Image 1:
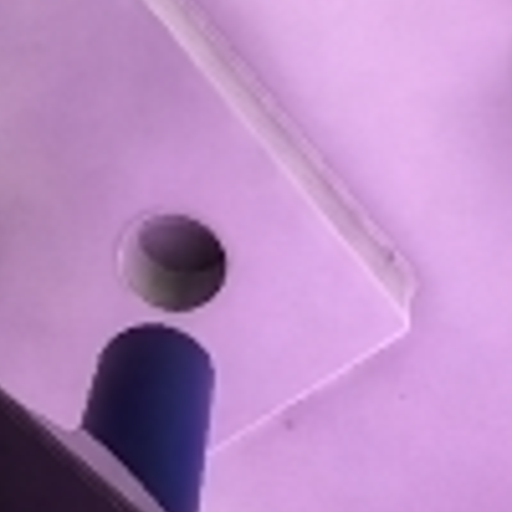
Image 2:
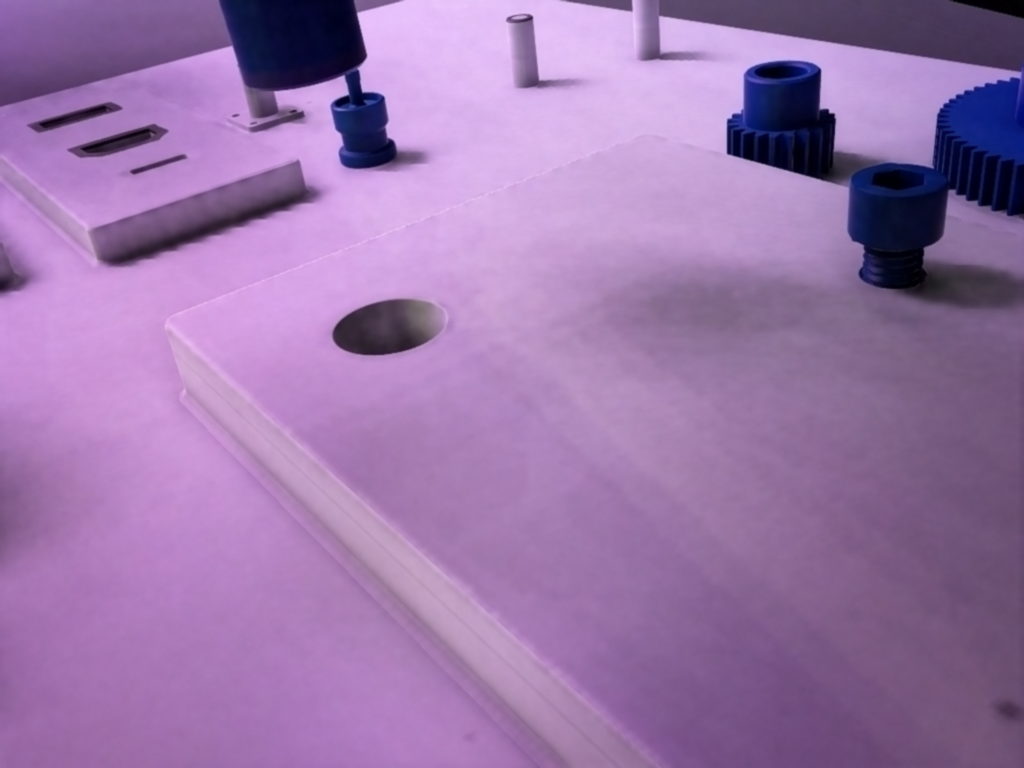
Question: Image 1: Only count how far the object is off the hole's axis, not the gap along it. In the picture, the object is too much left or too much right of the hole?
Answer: Too much right
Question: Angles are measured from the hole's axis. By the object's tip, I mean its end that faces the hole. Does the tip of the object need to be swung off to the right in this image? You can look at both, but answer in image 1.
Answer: Yes.
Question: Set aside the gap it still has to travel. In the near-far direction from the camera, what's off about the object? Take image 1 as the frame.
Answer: It's too near the camera.
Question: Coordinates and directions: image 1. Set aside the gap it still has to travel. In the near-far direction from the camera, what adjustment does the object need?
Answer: Move it farther from the camera.
